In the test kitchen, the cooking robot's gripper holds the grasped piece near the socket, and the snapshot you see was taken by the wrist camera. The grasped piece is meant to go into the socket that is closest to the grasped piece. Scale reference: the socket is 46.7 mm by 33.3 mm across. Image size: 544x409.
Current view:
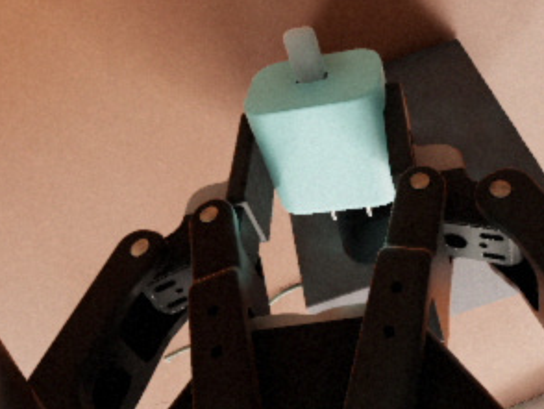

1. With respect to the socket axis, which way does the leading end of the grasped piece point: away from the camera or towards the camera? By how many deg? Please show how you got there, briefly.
Leading end at (352, 212)
50 mm back along its center line: (317, 98)
If it were straight, that would be at (316, 121)
The difference has a component of 24.2 px away from the camera
At about 2.33 px/mm, that's 24.2 / 2.33 = 10.4 mm
Its tail end leans asin(10.4 / 50) = 12° that way, so its leading end points towards the camera
Answer: towards, 12°

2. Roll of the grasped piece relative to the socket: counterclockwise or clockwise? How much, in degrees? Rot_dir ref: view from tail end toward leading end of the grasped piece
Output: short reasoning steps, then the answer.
Across its leading end, its midline runs from (333, 214) to (372, 209)
Matched to the socket, that would run from (333, 217) to (371, 206)
So it's rolled about 15° clockwise
Answer: clockwise, 15°

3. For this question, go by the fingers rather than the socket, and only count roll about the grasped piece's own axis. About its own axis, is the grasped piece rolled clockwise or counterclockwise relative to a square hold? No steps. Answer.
clockwise

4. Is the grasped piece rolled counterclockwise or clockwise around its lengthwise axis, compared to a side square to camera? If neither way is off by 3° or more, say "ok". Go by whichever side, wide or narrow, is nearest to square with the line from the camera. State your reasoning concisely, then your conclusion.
Across its leading end, its midline runs from (333, 214) to (372, 209)
Square to the camera, that would run from (333, 218) to (371, 206)
So it's rolled about 16° clockwise
Answer: clockwise

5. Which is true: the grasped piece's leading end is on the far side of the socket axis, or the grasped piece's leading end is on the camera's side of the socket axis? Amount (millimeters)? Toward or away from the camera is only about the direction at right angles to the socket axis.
camera's side, 5.0 mm

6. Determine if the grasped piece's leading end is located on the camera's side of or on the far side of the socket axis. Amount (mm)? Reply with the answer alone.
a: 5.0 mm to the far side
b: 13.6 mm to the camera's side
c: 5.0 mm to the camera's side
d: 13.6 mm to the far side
c
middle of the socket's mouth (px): (396, 212)
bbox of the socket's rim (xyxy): [334, 166, 461, 263]
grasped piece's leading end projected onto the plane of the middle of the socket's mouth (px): (362, 236)
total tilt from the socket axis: 12°
